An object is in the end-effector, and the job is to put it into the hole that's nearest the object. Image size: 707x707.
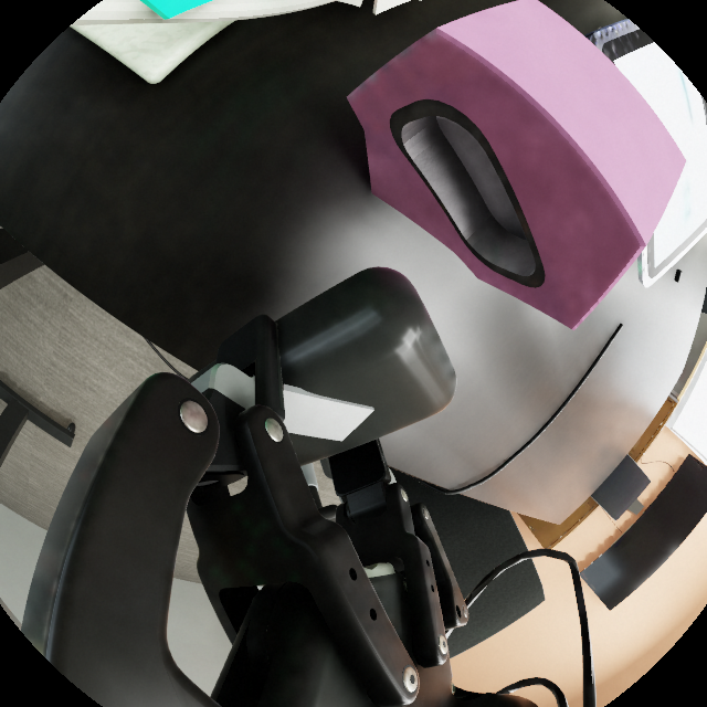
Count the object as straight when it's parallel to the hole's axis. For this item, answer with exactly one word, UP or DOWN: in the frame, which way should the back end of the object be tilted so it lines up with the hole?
DOWN

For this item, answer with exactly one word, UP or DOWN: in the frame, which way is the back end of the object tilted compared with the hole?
UP

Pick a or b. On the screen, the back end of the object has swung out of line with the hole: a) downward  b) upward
b

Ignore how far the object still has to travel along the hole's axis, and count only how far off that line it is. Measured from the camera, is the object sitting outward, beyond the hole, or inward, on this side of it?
Outward

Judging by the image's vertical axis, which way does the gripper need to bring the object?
Up

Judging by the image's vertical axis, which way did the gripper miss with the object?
Down

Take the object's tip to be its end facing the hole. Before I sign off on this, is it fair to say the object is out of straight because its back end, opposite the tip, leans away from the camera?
Yes

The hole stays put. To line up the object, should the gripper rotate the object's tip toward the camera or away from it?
Rotate the tip 7° away from the camera.

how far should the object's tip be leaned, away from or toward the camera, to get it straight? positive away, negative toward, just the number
+7°
